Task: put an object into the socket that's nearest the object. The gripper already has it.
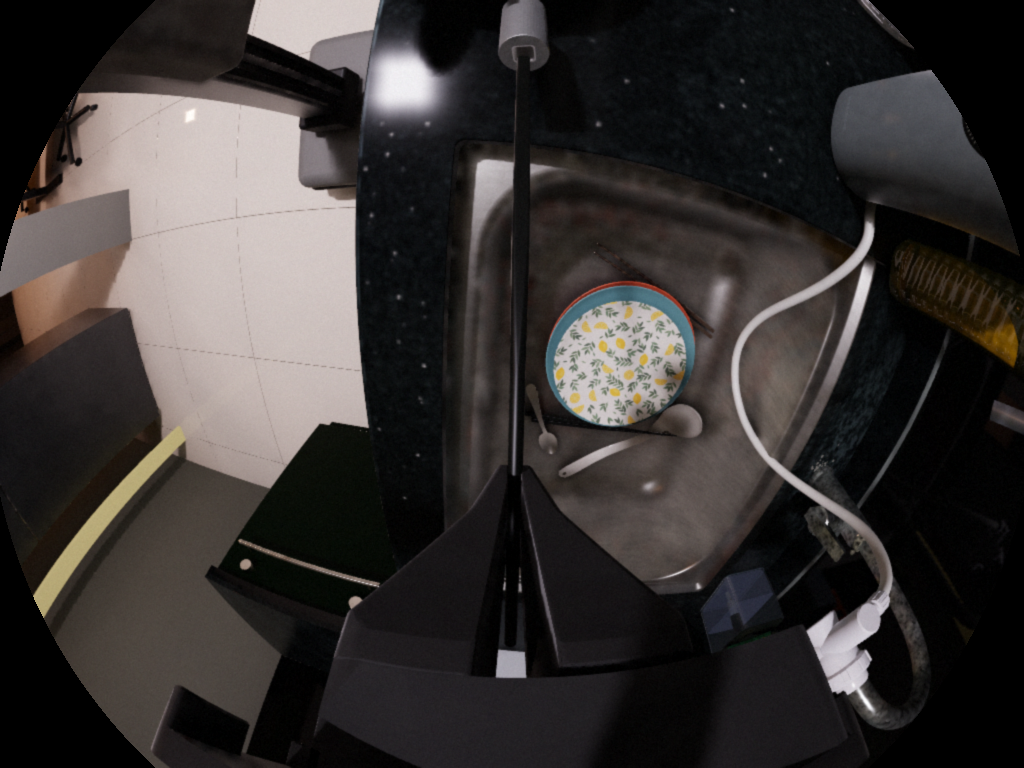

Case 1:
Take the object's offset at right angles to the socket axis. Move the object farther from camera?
Yes
